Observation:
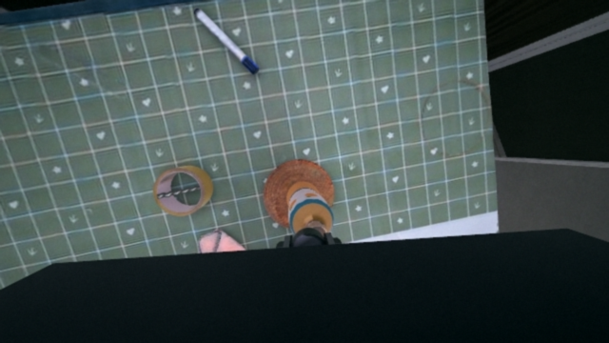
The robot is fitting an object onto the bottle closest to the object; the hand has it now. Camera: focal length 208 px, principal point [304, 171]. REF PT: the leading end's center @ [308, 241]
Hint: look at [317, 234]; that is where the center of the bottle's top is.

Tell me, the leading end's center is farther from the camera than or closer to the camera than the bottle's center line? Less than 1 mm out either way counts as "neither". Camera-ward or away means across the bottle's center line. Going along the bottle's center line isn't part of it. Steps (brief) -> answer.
Leading end at [308, 241], bottle at [317, 234]
Gap along the axis ≈ 44.7 mm
Pushed straight on, it lands at [303, 224]
Its miss has a component of 14.5 px closer to the camera
Scale that way ≈ 0.81 px/mm
Offset = 14.5 / 0.81 = 17.9 mm
Answer: closer

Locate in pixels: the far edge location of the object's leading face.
[312, 255]

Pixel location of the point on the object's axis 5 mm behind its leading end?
[308, 244]

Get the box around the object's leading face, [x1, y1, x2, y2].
[292, 226, 323, 256]

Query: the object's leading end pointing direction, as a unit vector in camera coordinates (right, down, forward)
[-0.03, -0.14, 0.99]

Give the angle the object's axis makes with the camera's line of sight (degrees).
27°

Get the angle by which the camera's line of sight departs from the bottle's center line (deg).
26°
